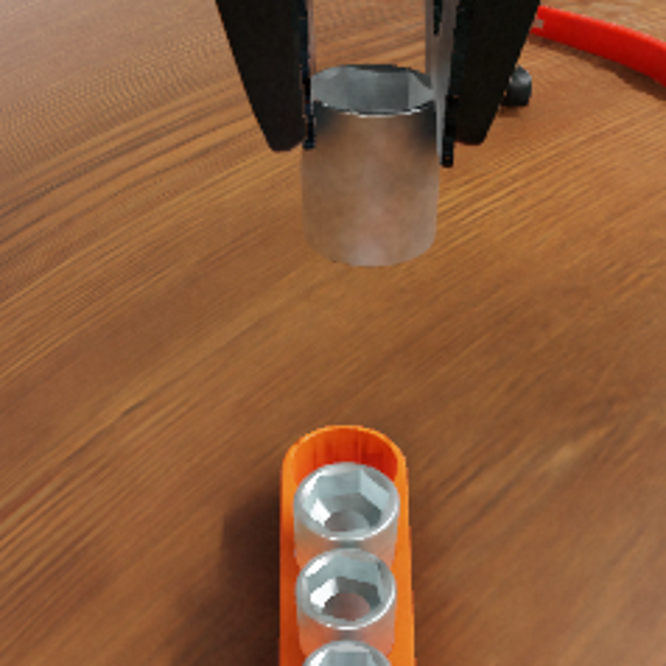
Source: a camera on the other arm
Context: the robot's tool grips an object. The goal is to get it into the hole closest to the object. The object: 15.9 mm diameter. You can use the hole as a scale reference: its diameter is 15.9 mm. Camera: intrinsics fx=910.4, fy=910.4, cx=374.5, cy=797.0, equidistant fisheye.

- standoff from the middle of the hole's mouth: 39.8 mm
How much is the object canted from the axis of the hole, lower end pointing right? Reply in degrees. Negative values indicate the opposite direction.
-0.4
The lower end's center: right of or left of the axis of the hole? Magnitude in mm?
3.0 mm right
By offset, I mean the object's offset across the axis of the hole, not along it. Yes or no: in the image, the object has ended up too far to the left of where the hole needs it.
No
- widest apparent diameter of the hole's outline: 106 px
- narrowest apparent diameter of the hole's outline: 75 px
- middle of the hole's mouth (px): (343, 464)
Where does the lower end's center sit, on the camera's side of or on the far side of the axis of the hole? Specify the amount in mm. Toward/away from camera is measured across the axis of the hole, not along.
2.5 mm to the far side
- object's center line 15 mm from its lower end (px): (372, 128)
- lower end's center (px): (368, 234)
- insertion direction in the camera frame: [-0.02, 0.38, 0.93]
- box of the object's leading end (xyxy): [302, 202, 434, 270]
